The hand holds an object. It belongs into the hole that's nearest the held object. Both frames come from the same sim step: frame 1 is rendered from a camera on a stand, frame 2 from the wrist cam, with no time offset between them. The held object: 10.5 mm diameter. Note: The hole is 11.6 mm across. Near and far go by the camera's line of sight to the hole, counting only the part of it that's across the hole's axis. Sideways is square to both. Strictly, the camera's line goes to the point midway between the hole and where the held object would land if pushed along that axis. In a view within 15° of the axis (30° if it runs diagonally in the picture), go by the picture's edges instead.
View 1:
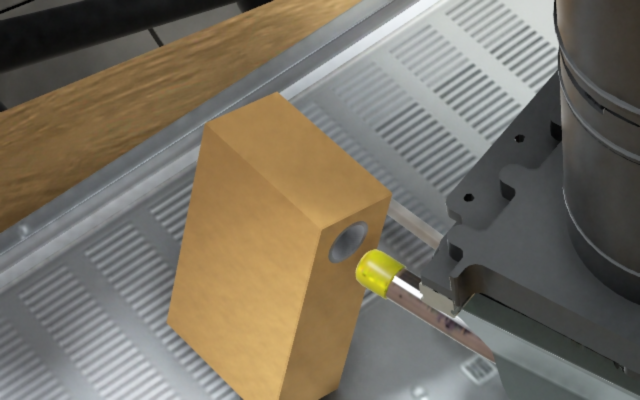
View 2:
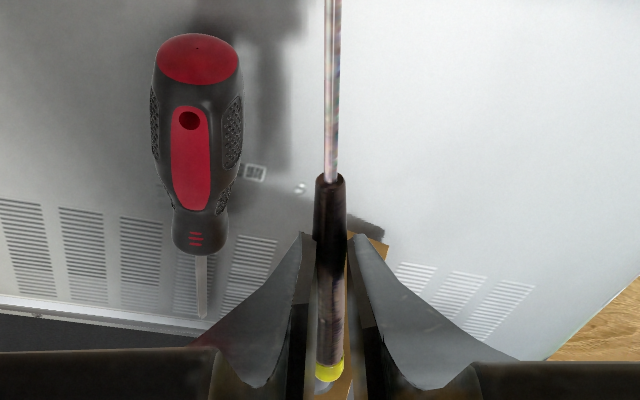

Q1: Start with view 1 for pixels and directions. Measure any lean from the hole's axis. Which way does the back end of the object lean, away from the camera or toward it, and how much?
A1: Away from the camera, 7 degrees.

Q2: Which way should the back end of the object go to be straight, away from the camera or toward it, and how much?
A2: Toward the camera, 7 degrees.

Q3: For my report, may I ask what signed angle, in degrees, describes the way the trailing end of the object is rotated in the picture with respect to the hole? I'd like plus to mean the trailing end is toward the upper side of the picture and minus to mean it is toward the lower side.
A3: +10°

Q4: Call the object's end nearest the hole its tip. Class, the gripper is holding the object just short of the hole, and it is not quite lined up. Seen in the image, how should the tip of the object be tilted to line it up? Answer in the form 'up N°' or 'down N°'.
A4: up 10°

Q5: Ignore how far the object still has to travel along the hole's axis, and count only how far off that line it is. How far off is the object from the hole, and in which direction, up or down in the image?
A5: 1.3 mm down

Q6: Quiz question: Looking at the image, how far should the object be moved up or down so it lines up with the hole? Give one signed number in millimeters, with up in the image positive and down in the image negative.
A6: +1.3 mm

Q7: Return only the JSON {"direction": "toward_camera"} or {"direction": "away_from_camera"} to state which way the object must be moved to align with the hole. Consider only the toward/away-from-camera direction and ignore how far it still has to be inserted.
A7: {"direction": "away_from_camera"}

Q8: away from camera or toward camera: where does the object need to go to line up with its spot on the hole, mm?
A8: away from camera, 3.2 mm
